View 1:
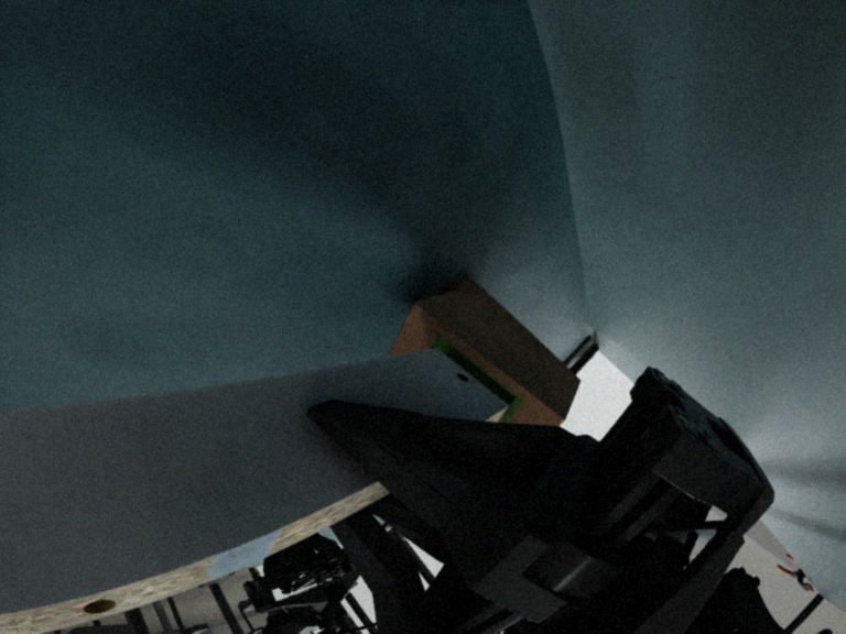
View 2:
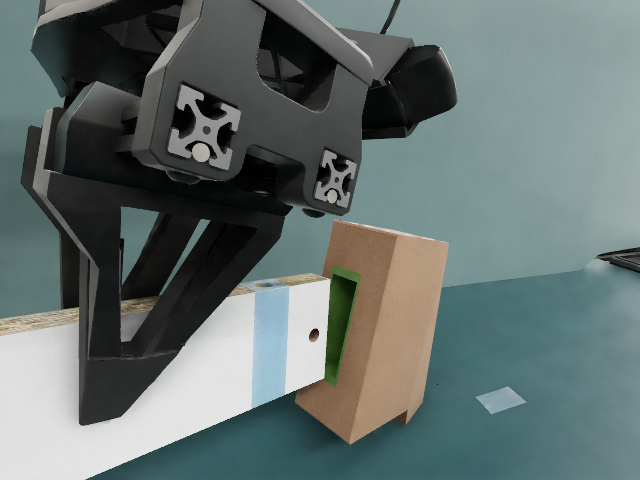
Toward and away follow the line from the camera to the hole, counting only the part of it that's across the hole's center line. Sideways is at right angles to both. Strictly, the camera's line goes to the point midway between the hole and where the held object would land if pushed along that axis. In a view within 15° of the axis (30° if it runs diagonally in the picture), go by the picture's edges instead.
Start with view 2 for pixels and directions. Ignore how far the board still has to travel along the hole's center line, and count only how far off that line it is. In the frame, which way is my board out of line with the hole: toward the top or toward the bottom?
top
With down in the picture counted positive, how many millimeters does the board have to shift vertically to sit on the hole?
1.6 mm
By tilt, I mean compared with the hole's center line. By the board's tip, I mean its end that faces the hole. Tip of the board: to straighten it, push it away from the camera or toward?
Away
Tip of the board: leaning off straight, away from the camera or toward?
Toward
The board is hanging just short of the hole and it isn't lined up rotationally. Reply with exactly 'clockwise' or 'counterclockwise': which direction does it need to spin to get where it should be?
clockwise
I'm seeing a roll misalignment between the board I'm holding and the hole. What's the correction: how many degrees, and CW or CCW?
4° CW
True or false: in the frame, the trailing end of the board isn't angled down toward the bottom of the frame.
False
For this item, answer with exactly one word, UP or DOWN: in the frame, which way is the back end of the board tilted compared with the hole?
DOWN
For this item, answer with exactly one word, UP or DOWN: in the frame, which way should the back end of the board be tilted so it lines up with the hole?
UP
